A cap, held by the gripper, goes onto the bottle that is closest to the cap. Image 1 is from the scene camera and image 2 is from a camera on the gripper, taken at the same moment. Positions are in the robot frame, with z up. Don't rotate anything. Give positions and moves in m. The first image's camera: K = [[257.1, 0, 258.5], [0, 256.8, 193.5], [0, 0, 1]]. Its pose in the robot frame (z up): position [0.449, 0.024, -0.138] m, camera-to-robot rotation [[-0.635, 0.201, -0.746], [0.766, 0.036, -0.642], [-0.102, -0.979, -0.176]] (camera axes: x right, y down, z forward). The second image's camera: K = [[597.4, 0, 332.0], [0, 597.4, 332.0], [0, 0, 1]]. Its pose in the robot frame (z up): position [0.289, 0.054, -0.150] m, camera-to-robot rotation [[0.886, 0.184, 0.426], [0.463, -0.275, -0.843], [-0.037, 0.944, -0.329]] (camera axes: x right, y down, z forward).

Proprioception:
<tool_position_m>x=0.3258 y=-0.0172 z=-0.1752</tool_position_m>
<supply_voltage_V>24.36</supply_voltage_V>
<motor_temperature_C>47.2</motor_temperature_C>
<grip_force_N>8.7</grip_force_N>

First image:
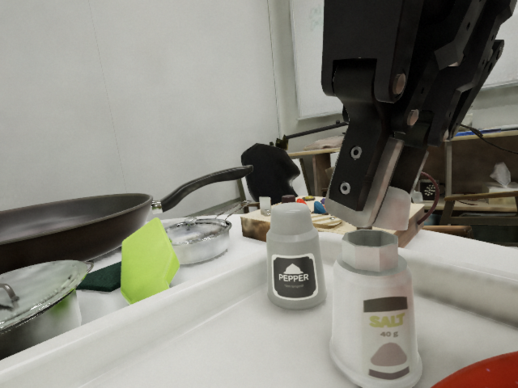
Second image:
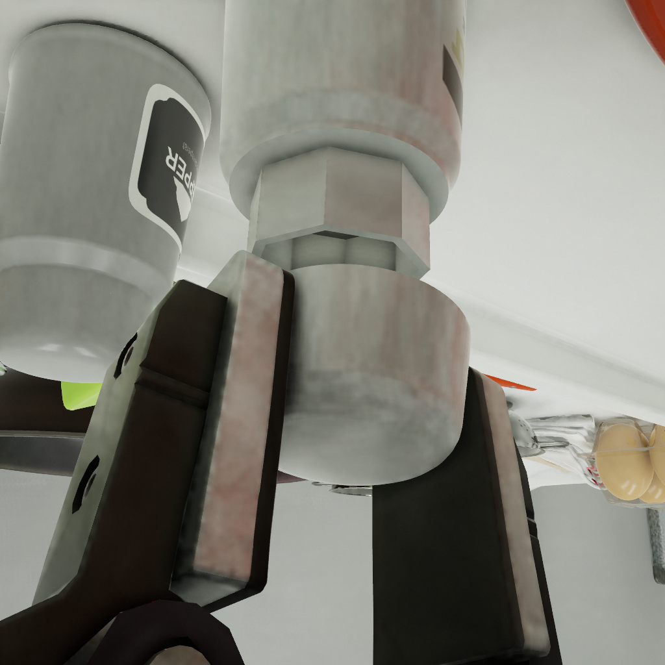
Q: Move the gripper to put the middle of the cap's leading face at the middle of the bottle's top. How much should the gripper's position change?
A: x=-0.0022 y=-0.0010 z=-0.0105
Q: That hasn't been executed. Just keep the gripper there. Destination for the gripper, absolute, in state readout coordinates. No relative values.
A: x=0.3258 y=-0.0172 z=-0.1752
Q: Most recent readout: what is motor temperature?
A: 47.2 C
